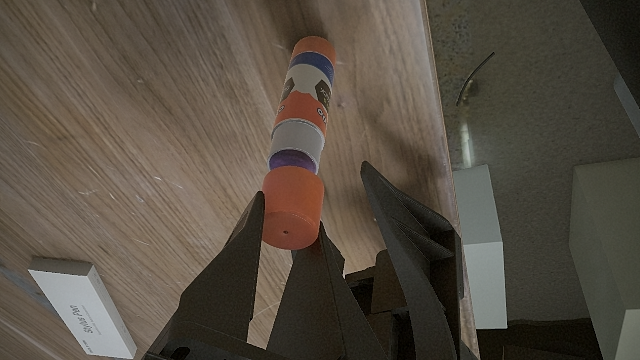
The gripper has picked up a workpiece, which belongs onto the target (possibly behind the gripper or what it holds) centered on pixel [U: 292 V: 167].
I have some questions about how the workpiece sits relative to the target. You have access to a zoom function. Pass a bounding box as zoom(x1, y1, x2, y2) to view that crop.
zoom(220, 60, 400, 240)
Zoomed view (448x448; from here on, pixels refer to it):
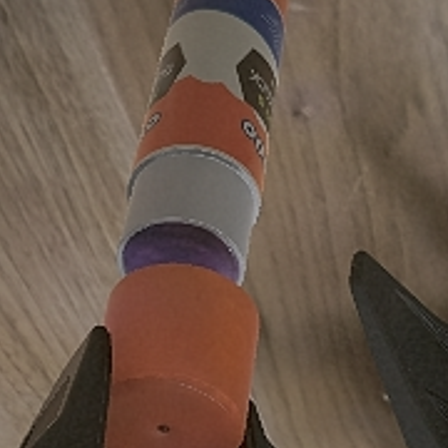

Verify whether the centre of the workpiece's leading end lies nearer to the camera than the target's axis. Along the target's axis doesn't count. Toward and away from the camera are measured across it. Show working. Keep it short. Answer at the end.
Leading end at [183, 317], target at [180, 266]
Gap along the axis ≈ 17.8 mm
Pushed straight on, it lands at [196, 247]
Its miss has a component of 21.6 px nearer to the camera
Scale that way ≈ 3.77 px/mm
Offset = 21.6 / 3.77 = 5.7 mm
Answer: Yes

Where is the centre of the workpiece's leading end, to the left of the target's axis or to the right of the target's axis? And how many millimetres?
Right, 2.3 mm
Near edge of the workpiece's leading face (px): [193, 264]
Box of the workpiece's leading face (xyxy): [106, 262, 259, 366]
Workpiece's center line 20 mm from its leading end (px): [167, 406]
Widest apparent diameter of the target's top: 130 px
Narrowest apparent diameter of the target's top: 91 px
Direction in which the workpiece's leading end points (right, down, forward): [0.09, -0.73, 0.68]
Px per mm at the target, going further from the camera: 3.7
